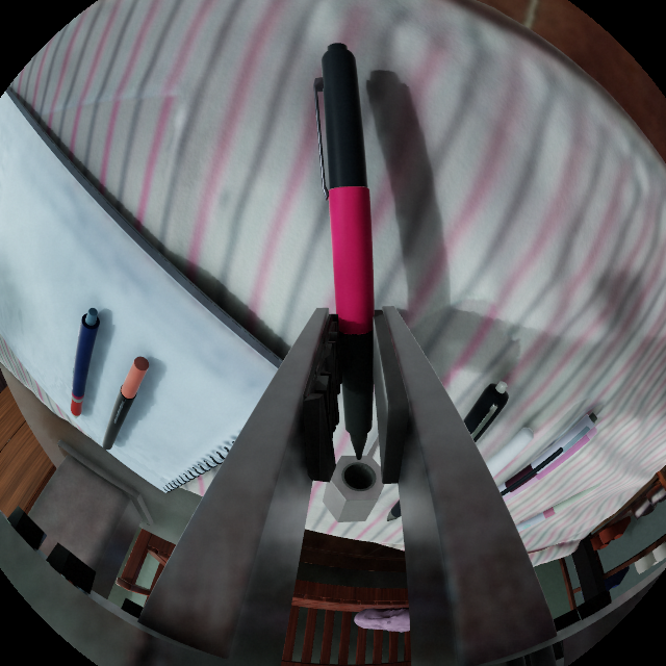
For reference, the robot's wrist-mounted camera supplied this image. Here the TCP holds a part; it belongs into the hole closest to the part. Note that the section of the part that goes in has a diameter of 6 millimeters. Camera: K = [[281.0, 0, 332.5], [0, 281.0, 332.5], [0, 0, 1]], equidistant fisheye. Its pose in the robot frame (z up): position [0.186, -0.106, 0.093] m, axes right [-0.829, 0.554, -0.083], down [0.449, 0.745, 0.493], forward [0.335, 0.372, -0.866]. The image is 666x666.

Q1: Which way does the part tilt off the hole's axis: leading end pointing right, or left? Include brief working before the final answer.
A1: Leading end at (359, 458)
50 mm back along its center line: (356, 336)
If it were straight, that would be at (391, 350)
The difference has a component of 38.8 px left
At about 3.57 px/mm, that's 38.8 / 3.57 = 10.9 mm
Its tail end leans asin(10.9 / 50) = 13° that way, so its leading end points right
So: right
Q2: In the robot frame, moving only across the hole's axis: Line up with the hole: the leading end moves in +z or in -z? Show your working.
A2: Move right ≈ 2.3 mm, along [-0.74, 0.63, 0.25]
Move away from the camera ≈ -6.8 mm, along [-0.19, 0.16, -0.97]
z: 2.3 × 0.25 + -6.8 × -0.97 = 7.2 mm
So: +z
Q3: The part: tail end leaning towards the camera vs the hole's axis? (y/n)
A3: no
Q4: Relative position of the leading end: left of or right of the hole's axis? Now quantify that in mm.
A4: left, 2.3 mm
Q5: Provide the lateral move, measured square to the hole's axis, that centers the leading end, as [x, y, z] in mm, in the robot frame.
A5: [-0.4, 0.4, 7.2]
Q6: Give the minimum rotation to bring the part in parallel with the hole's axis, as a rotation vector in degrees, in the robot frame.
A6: [-6, 5, -11]
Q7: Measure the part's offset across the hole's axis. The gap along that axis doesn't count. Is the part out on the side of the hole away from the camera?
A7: Yes
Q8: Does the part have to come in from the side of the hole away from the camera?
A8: Yes
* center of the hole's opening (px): (359, 476)
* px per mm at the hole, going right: 2.7
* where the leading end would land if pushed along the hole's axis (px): (358, 460)
